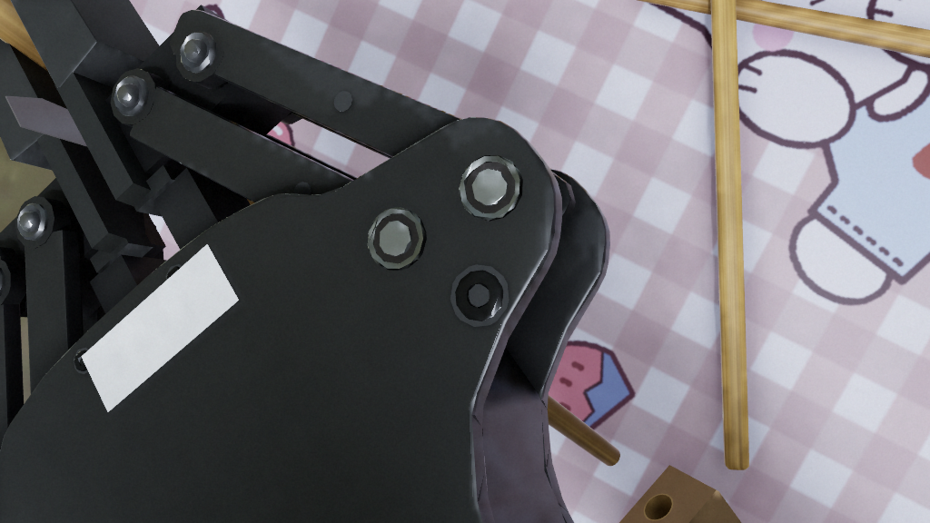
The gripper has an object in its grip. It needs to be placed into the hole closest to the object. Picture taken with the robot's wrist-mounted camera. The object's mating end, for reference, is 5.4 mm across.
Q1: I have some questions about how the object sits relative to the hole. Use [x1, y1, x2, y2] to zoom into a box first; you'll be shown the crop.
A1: [520, 323, 720, 523]
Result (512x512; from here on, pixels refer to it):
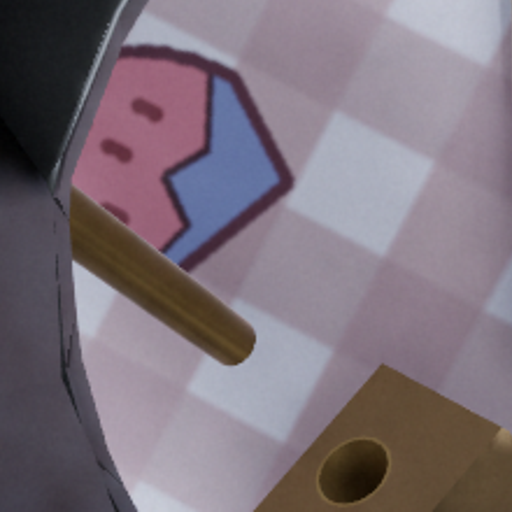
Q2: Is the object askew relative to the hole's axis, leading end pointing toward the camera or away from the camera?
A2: away
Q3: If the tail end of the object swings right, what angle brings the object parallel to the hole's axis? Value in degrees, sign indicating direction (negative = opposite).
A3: +9
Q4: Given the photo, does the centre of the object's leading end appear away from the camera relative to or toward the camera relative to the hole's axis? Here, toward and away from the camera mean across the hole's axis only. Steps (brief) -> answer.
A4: Leading end at [238, 345], hole at [353, 471]
Gap along the axis ≈ 15.1 mm
Pushed straight in, it lands at [312, 439]
Its miss has a component of 50.5 px away from the camera
Scale that way ≈ 7.14 px/mm
Offset = 50.5 / 7.14 = 7.1 mm
Final answer: away
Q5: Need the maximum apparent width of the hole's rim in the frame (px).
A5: 75 px
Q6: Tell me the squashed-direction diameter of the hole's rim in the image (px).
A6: 55 px
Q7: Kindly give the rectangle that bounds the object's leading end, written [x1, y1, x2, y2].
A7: [216, 321, 260, 369]
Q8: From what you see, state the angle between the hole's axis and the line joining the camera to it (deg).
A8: 47 degrees
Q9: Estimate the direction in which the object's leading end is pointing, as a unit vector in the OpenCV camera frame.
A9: [0.61, 0.52, 0.60]
